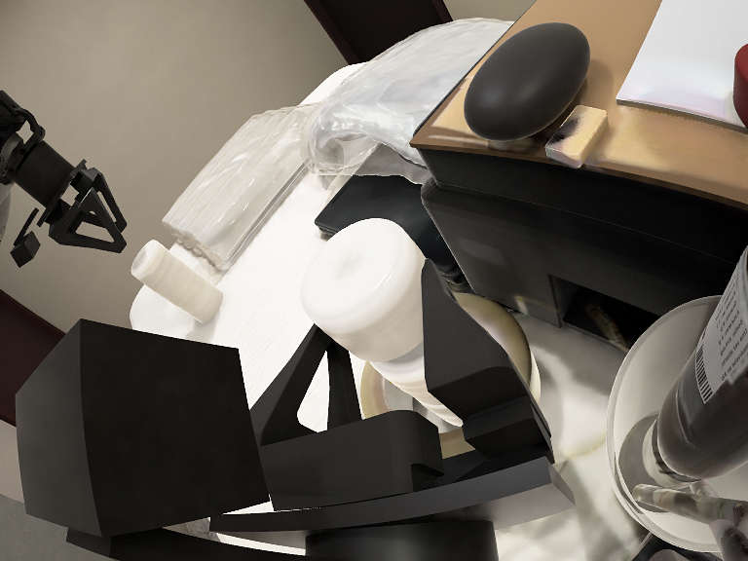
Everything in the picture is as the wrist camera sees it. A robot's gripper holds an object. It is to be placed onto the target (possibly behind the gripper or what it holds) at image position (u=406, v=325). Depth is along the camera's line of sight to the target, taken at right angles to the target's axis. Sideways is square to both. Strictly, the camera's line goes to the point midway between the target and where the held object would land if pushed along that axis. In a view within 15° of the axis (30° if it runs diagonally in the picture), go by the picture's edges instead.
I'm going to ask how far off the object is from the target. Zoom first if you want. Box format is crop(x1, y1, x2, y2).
crop(300, 210, 490, 400)
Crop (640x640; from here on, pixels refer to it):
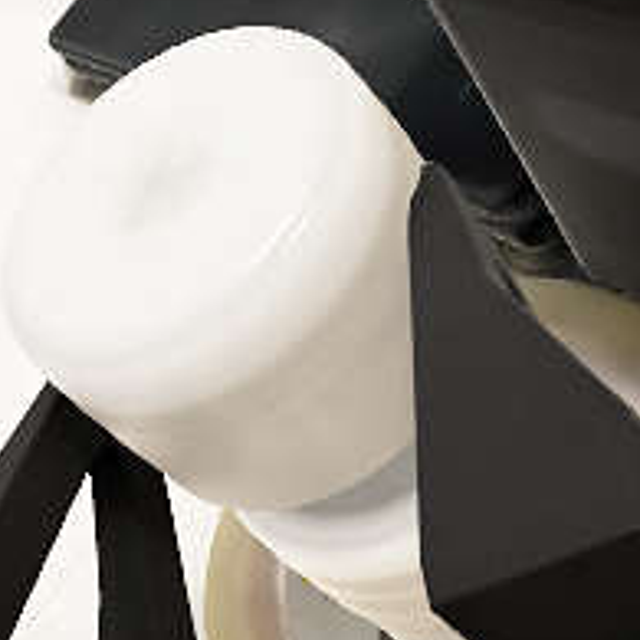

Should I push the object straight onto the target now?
Not yet. Tilt the object's upper end 4° nearer to the camera, pivoting on its bottom. Then guide it straight on.

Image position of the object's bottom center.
(303, 330)

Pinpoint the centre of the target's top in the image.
(357, 388)

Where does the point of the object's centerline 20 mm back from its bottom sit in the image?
(224, 249)

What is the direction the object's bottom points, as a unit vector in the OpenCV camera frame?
[0.53, 0.56, 0.64]

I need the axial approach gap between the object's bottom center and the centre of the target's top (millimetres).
17.7

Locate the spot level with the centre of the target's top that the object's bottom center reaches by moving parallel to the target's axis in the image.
(358, 389)

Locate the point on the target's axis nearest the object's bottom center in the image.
(302, 330)
